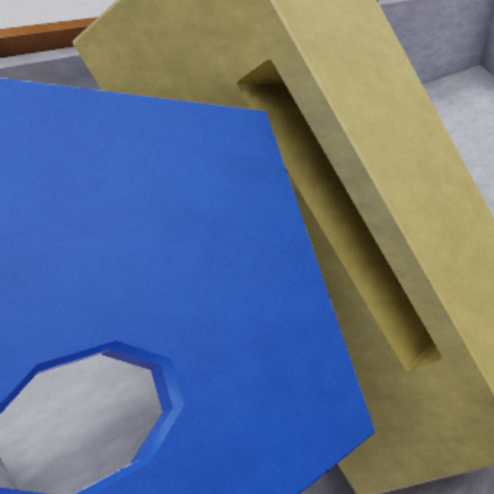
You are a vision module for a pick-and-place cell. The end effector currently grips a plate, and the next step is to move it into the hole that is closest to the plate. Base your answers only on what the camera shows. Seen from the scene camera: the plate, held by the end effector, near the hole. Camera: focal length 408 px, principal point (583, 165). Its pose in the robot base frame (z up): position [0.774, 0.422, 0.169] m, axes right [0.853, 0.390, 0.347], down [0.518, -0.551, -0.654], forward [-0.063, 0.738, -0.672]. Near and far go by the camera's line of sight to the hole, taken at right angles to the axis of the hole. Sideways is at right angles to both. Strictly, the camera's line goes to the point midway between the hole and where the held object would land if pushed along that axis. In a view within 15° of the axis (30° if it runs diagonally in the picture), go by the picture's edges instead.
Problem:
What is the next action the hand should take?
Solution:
Tilt the plate's tail end 13.0° down in the image, pivoting on its leading end. Shift the plate 4.0 mm up in the image. Then slide it straight in.
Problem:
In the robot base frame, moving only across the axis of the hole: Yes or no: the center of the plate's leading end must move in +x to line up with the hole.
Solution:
No
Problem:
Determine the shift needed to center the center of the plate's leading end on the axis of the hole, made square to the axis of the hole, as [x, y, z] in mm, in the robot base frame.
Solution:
[-3.1, 1.1, 2.3]
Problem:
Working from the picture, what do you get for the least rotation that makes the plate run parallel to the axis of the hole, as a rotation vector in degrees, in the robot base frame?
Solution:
[9, 4, 9]
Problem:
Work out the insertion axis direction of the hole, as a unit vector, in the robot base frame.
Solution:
[0.00, 0.90, -0.43]
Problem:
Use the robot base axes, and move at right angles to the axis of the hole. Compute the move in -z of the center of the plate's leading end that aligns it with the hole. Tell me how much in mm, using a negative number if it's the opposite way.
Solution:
-2.3
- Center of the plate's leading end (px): (312, 266)
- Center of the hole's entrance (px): (342, 224)
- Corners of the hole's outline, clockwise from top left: (235, 82), (270, 57), (443, 359), (406, 372)
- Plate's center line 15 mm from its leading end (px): (199, 296)
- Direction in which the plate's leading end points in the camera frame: [0.27, 0.00, 0.96]
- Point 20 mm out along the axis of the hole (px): (222, 280)
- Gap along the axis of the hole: 8.3 mm
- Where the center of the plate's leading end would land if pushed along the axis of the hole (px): (352, 245)
